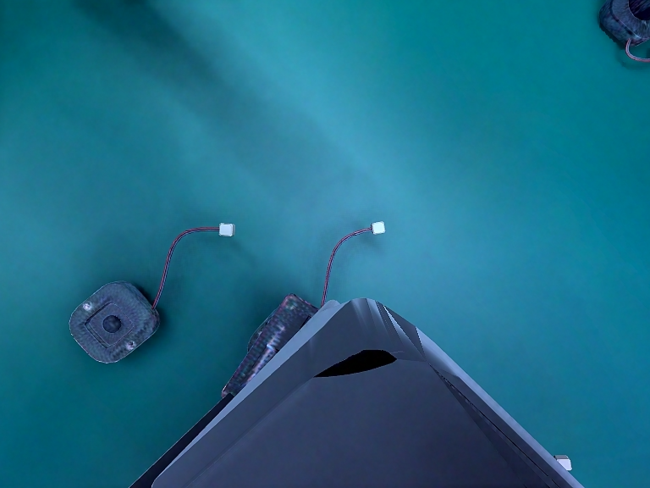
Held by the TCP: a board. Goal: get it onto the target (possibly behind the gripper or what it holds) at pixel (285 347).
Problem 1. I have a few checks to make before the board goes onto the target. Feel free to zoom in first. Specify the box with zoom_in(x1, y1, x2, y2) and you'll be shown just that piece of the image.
zoom_in(210, 198, 500, 488)
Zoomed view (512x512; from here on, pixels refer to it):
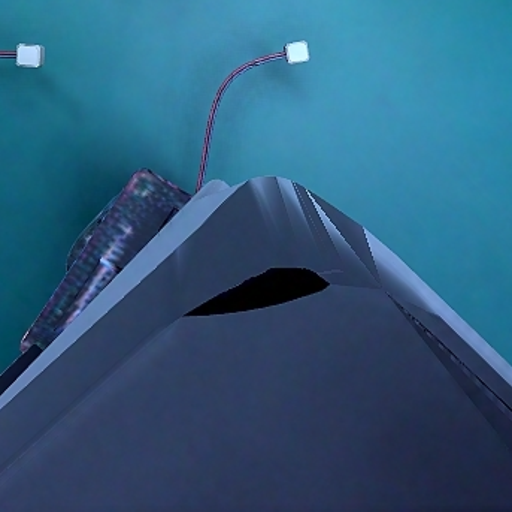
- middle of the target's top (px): [133, 263]
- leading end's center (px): [177, 312]
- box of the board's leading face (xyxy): [19, 162, 337, 446]
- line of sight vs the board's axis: 34.3 deg
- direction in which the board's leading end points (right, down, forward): [-0.01, -0.22, 0.98]
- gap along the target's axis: 27.2 mm
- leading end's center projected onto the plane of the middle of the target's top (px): [172, 259]
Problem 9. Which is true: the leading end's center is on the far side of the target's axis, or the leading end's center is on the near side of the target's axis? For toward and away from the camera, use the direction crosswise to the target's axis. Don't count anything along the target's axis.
near side
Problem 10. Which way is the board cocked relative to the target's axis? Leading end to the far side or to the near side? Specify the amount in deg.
11.5 deg to the near side
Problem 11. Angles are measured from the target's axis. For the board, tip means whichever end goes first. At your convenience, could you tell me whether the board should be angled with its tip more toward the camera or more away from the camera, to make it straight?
Away
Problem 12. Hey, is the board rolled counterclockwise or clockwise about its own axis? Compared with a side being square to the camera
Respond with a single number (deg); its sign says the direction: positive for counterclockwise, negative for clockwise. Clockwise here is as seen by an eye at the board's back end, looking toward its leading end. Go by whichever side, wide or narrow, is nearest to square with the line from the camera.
-29.8
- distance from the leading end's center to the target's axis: 8.0 mm
